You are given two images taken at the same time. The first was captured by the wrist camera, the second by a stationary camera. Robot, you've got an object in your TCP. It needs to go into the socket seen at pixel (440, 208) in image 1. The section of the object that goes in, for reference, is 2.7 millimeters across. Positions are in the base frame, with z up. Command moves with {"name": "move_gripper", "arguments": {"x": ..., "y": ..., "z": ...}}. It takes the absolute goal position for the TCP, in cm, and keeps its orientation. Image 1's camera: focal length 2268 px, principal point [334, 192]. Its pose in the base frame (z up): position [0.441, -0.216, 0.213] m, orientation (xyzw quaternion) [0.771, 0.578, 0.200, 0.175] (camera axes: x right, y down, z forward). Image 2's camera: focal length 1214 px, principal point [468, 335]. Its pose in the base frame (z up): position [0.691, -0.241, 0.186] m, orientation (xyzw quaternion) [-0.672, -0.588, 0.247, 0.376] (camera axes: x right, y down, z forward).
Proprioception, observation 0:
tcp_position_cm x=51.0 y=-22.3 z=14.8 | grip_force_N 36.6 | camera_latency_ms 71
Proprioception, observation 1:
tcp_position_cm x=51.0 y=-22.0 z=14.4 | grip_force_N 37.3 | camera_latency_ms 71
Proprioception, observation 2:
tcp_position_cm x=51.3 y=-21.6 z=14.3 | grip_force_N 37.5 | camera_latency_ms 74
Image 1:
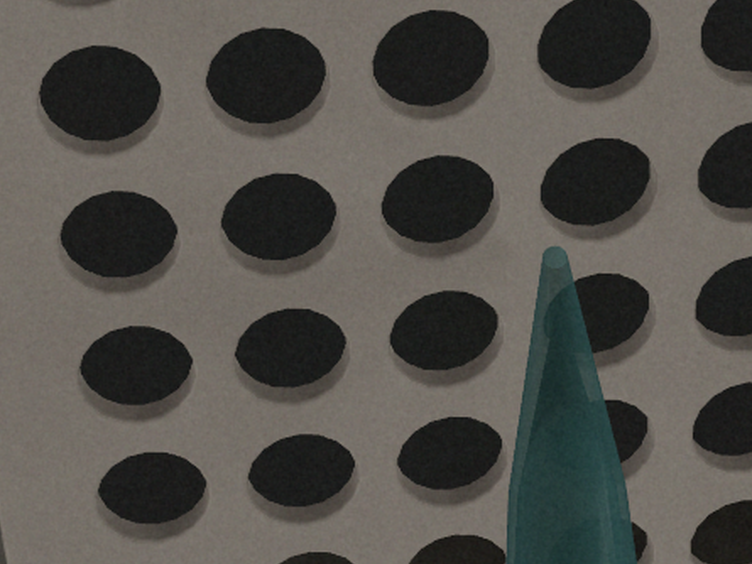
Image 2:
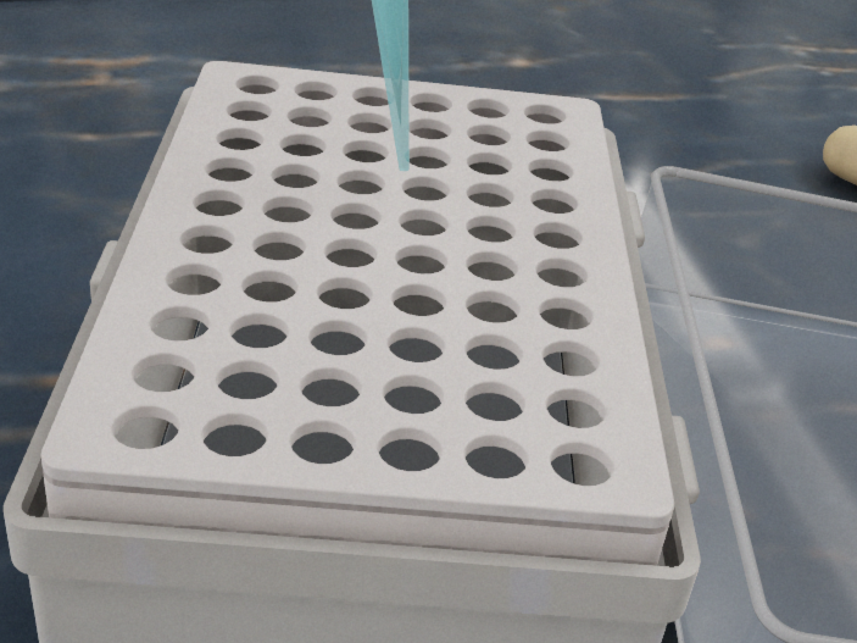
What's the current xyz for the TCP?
x=51.3 y=-21.6 z=14.3
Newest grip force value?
37.5 N
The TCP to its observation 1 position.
{"name": "move_gripper", "arguments": {"x": 51.0, "y": -22.0, "z": 14.4}}
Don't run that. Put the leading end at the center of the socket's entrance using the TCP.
{"name": "move_gripper", "arguments": {"x": 51.0, "y": -22.2, "z": 13.9}}
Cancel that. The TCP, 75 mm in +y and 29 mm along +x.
{"name": "move_gripper", "arguments": {"x": 54.2, "y": -14.1, "z": 14.3}}
